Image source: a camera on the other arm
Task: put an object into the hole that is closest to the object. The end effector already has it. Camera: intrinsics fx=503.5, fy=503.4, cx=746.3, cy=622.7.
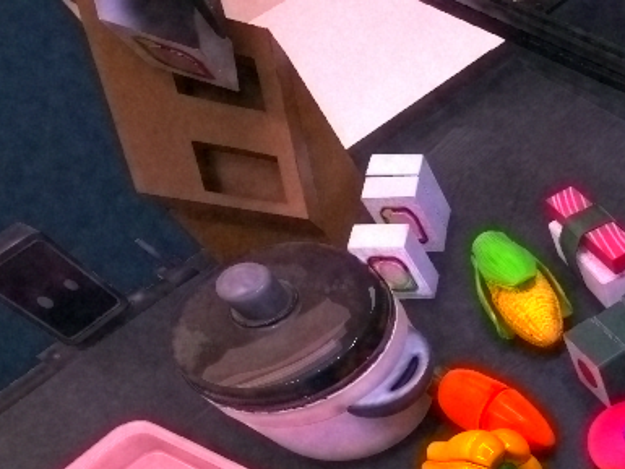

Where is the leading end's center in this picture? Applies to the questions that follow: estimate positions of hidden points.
(191, 54)
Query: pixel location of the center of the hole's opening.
(216, 75)
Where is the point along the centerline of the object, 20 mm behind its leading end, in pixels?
(167, 28)
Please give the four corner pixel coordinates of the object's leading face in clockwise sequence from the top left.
(139, 12), (232, 42), (240, 92), (150, 65)
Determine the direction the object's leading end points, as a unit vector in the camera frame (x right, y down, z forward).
[-0.35, -0.35, 0.87]
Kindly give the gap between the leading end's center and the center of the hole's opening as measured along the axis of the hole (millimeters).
3.3
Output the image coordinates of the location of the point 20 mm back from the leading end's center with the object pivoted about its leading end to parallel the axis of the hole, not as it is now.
(168, 30)
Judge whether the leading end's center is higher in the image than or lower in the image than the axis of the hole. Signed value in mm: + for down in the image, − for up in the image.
-6.2
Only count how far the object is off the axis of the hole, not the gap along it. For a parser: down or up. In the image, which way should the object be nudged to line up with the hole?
down
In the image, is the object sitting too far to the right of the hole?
No
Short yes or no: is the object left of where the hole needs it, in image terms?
Yes
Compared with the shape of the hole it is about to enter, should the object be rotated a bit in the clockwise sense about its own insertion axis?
No
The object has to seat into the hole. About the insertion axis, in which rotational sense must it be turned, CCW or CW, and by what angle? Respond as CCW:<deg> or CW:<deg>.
CCW:5
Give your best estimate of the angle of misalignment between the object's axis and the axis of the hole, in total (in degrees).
1
